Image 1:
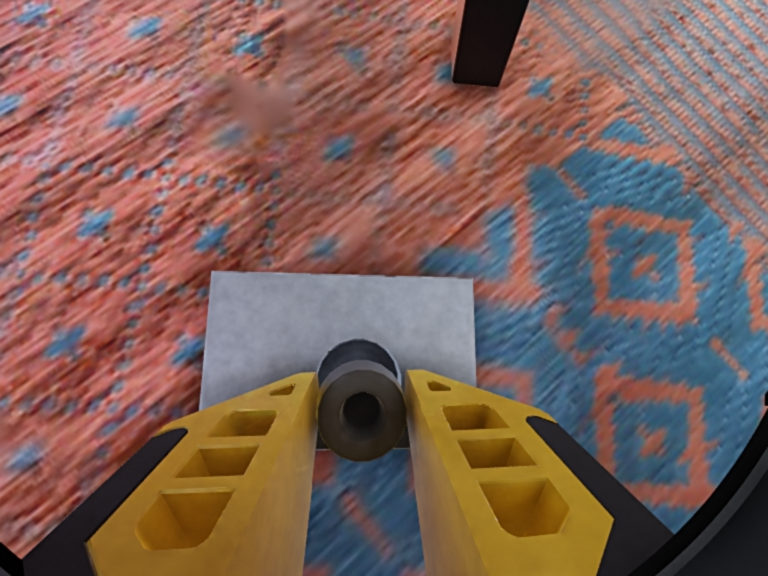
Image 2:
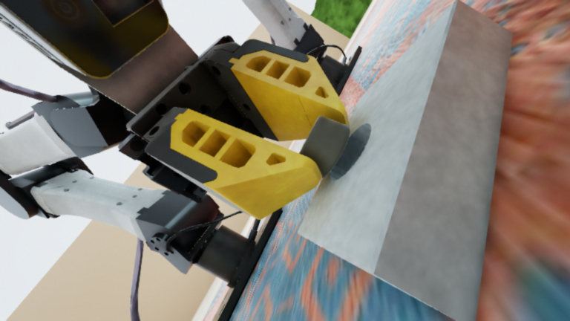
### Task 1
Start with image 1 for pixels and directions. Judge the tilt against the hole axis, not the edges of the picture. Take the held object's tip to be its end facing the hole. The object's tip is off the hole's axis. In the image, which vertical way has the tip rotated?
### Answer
Up

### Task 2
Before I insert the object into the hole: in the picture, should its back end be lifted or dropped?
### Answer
Lifted

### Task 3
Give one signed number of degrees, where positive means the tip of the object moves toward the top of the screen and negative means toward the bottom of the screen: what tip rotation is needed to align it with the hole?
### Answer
-4

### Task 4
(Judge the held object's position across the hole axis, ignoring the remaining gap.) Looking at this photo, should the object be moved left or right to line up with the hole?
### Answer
It should be moved left.

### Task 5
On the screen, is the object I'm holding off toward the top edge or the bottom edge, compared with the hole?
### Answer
bottom

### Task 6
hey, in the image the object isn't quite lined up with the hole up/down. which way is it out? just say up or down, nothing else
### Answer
down
